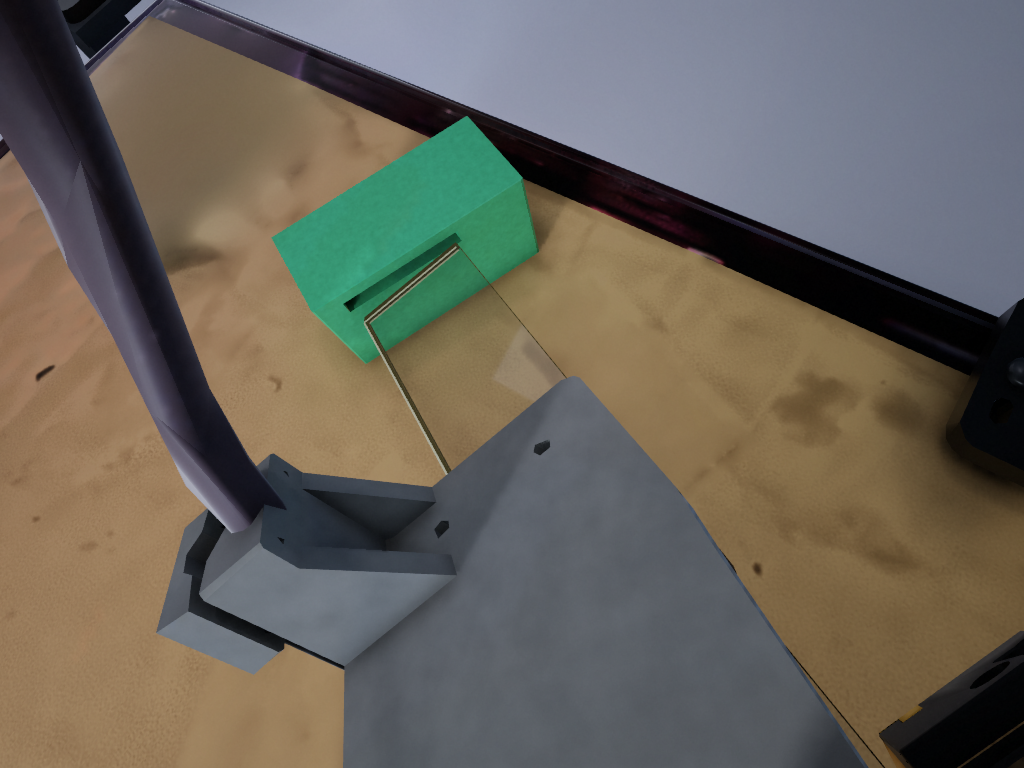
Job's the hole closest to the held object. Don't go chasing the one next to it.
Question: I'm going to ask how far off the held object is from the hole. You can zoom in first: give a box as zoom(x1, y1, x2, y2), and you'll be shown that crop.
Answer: zoom(290, 140, 640, 490)
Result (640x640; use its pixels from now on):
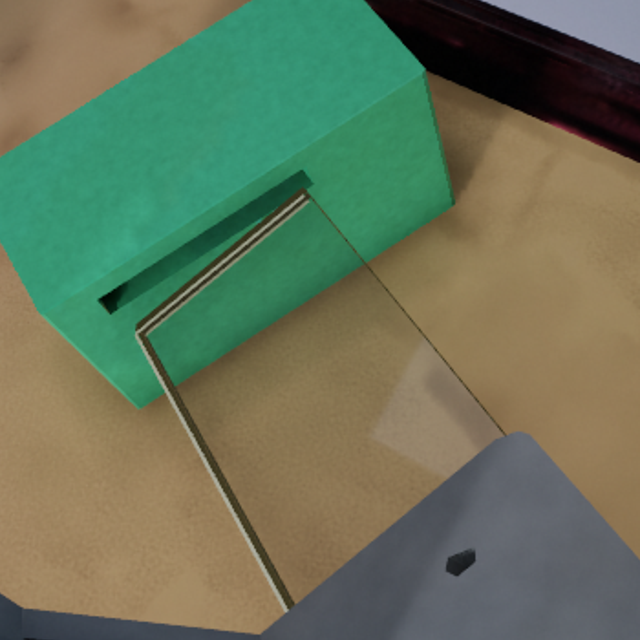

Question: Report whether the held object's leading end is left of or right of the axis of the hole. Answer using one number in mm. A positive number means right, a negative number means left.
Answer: -0.1

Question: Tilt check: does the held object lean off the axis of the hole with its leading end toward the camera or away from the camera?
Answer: away

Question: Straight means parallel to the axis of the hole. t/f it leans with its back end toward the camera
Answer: true

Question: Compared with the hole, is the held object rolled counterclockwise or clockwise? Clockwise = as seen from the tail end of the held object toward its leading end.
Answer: counterclockwise

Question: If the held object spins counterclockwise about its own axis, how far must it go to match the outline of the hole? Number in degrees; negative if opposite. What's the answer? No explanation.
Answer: -11

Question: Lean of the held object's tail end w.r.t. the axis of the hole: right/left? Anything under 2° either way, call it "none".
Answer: none

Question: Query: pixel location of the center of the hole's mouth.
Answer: (207, 240)

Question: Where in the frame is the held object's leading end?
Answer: (218, 258)

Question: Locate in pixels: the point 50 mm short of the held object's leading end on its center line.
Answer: (316, 405)

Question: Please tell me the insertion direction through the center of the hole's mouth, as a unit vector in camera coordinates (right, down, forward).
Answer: [-0.53, -0.75, 0.41]

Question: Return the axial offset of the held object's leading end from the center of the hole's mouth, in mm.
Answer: 5.7 mm

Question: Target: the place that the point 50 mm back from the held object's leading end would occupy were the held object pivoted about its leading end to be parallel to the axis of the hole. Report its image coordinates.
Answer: (327, 419)

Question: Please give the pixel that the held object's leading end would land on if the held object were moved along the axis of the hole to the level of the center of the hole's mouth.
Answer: (207, 241)
